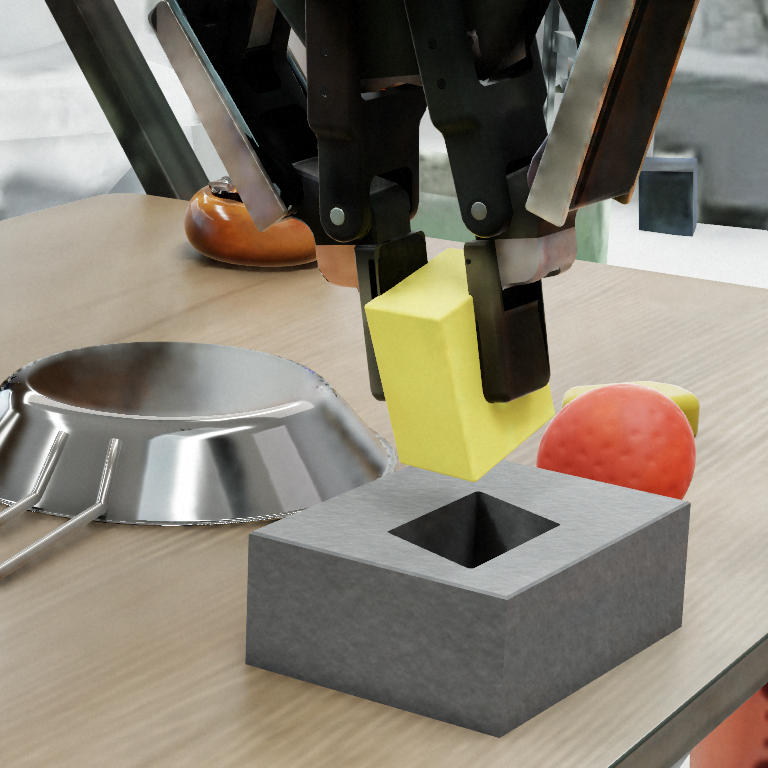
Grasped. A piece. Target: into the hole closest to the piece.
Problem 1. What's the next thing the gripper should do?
Swing the piece's back end 14 deg to the right and 5 deg away from the viewer, pivoting on its leading end. Move the piece 6 mm toward the viewer. Then guide it straight in.
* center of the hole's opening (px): [474, 528]
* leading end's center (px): [478, 439]
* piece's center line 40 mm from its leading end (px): [444, 282]
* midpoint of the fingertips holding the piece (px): [461, 392]
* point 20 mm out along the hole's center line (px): [478, 447]
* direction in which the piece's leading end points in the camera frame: [0.21, 0.92, 0.32]
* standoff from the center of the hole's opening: 20 mm
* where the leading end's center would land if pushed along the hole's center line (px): [474, 520]
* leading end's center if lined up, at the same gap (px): [478, 446]
